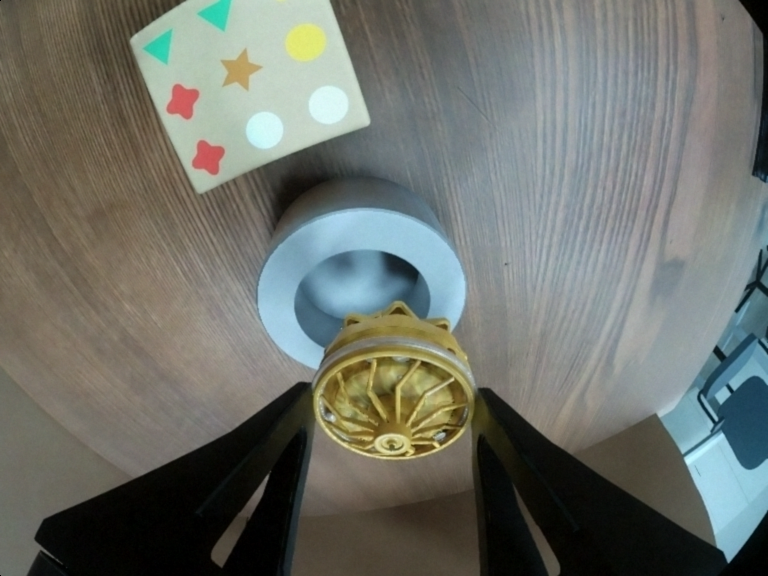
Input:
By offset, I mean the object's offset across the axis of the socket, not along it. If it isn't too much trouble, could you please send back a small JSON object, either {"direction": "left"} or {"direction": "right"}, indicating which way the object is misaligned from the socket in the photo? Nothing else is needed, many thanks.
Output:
{"direction": "right"}
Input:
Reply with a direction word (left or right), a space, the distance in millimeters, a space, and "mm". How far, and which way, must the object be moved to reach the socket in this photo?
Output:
left 9.0 mm
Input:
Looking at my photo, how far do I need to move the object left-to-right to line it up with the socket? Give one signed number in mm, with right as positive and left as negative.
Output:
-9.0 mm
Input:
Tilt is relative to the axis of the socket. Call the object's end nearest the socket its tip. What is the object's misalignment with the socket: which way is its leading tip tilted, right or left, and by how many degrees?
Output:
Right, 8 degrees
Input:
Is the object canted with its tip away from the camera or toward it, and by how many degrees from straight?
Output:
Tip away from the camera, 11°
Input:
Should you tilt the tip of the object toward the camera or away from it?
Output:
toward
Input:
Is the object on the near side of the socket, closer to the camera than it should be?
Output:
No
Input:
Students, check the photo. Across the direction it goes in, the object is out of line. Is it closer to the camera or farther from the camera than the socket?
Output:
Farther
